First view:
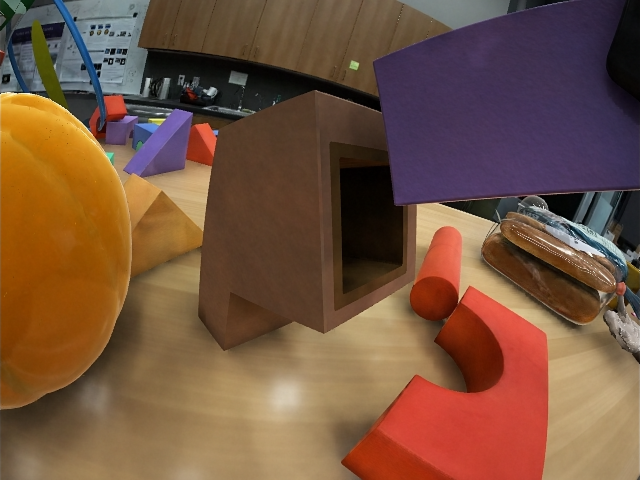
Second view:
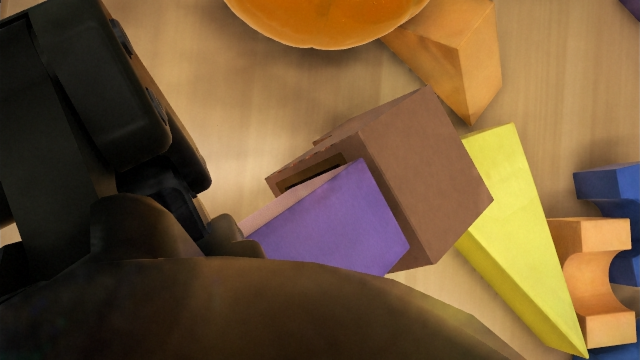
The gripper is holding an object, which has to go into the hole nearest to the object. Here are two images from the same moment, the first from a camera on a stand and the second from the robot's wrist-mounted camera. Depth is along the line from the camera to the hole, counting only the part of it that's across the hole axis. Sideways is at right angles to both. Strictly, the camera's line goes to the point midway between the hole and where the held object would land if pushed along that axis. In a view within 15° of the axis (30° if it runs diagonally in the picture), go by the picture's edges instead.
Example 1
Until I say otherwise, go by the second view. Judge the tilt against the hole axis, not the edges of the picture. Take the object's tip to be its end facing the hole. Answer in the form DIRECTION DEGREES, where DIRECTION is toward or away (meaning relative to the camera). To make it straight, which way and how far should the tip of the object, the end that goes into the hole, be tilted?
toward 7.2

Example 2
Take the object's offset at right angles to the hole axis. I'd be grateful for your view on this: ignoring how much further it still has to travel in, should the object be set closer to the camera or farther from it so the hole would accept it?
farther

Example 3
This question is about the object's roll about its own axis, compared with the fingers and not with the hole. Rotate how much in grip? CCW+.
-2.3°

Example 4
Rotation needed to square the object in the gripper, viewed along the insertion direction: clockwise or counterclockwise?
Clockwise
